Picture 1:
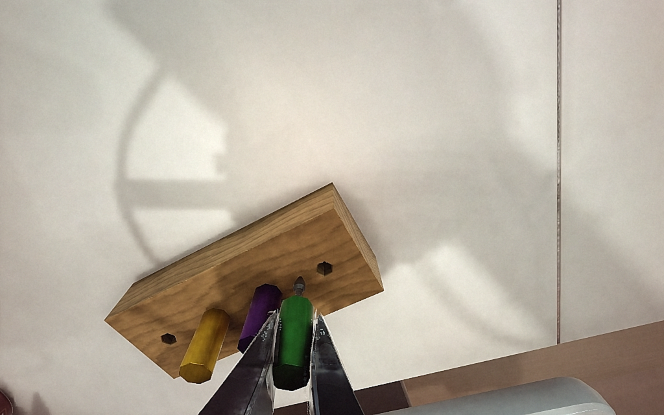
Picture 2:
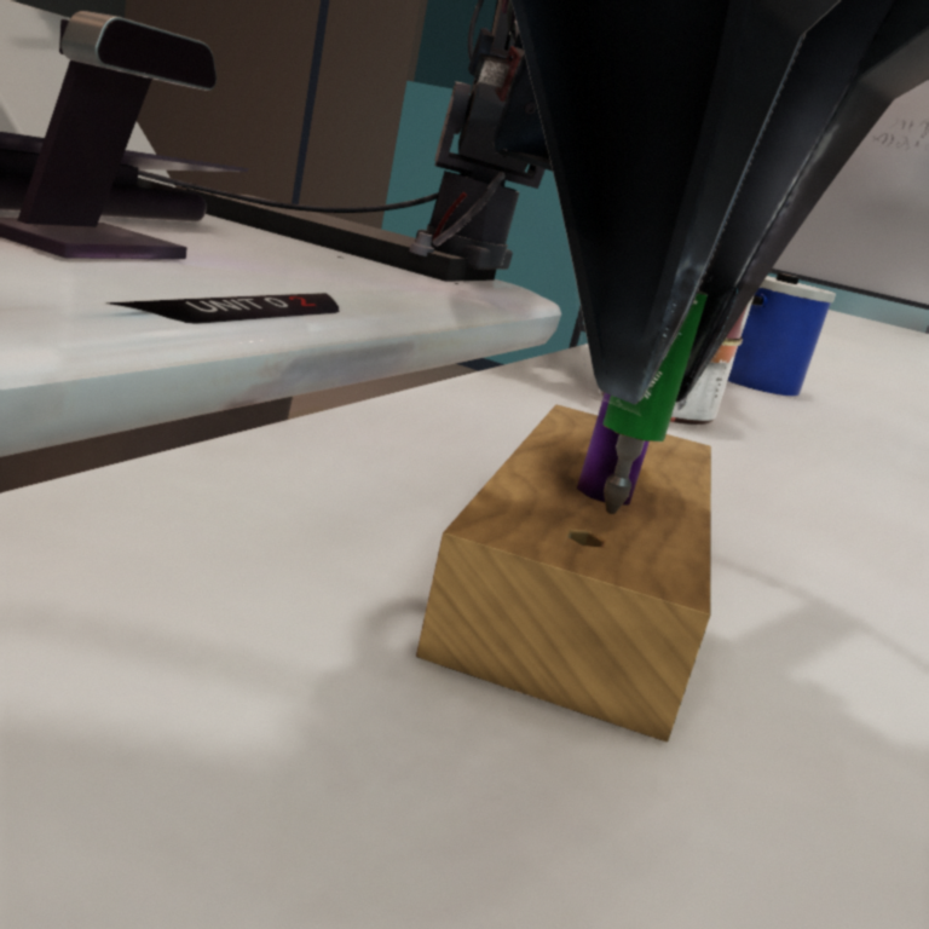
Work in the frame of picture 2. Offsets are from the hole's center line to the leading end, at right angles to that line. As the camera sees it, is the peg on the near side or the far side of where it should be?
the far side
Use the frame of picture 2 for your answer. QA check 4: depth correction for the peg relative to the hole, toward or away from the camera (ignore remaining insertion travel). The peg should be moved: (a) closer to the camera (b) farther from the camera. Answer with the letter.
a
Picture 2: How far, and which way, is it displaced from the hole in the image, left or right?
3 mm right
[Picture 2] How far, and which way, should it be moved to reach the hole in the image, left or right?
3 mm left
